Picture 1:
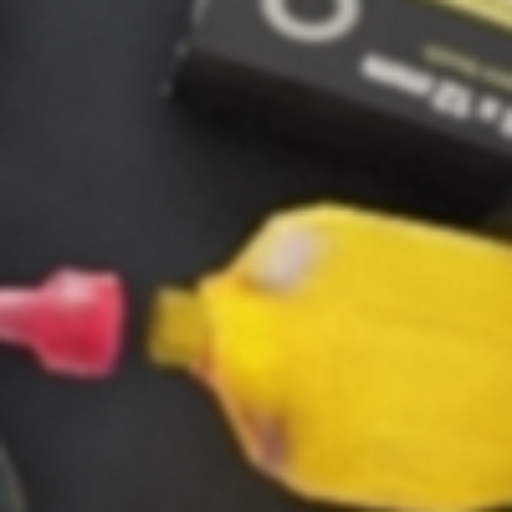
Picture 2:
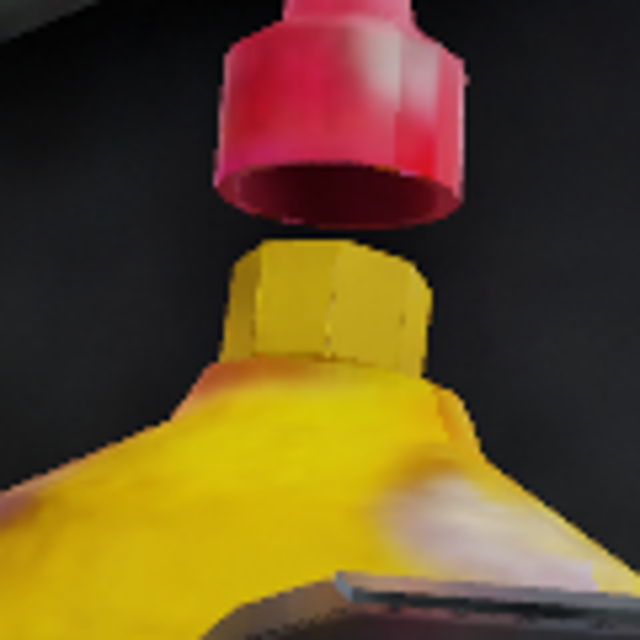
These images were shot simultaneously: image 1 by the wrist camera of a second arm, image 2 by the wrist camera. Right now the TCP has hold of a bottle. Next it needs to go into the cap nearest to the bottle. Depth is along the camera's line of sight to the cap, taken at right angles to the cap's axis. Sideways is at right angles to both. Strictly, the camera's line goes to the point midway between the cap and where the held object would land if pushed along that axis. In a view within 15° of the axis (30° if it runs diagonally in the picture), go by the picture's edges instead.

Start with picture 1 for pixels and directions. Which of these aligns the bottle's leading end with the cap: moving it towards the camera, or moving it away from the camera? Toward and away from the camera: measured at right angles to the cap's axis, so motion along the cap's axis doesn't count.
away

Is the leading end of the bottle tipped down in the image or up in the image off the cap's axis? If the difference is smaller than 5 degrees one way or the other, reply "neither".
neither

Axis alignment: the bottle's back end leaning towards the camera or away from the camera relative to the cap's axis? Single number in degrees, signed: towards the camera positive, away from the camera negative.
7.7
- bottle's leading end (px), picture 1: [155, 324]
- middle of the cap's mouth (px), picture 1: [107, 326]
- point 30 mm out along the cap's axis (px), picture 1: [246, 349]
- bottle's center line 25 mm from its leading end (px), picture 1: [275, 344]
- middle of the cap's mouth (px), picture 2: [337, 193]
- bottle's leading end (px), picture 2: [332, 277]
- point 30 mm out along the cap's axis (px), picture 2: [308, 562]
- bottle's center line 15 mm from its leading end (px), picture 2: [309, 461]
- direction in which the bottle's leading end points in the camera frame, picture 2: [0.08, -0.91, 0.40]
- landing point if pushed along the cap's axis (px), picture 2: [341, 173]
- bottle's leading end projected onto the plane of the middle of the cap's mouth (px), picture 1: [114, 317]
